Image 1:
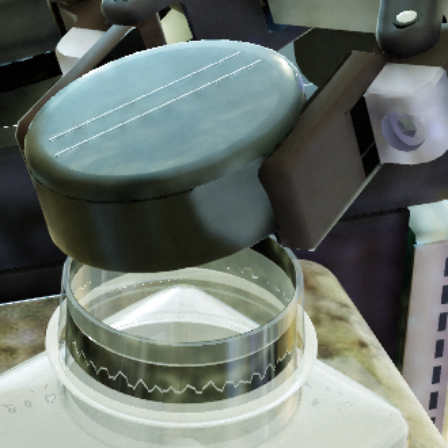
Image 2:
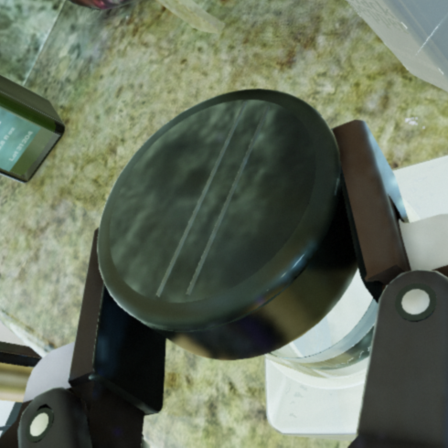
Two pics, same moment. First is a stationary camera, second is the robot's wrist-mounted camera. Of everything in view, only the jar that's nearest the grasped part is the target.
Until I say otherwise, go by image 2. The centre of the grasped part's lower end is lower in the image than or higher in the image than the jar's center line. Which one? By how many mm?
0.1 mm higher
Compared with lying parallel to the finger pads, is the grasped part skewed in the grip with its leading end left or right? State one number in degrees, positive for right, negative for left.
0
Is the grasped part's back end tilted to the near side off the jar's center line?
yes
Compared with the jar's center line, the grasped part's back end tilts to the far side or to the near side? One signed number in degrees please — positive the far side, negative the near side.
-4
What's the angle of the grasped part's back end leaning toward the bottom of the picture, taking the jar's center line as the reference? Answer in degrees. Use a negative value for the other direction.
-14
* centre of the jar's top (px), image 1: (182, 274)
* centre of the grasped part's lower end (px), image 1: (183, 193)
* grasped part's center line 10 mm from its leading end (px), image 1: (171, 150)
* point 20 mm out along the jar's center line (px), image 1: (184, 190)
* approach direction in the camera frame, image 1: [0.02, 0.83, 0.56]
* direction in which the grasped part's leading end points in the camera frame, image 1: [0.26, 0.81, 0.52]
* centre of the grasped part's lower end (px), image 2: (250, 237)
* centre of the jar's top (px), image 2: (296, 259)
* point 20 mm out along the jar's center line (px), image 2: (247, 236)
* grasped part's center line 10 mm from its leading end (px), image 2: (228, 214)
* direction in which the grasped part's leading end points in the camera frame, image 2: [0.45, 0.57, 0.69]
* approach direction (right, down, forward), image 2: [0.61, 0.38, 0.70]
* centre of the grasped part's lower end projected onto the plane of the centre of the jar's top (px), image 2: (297, 259)
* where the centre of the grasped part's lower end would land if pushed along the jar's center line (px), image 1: (181, 274)
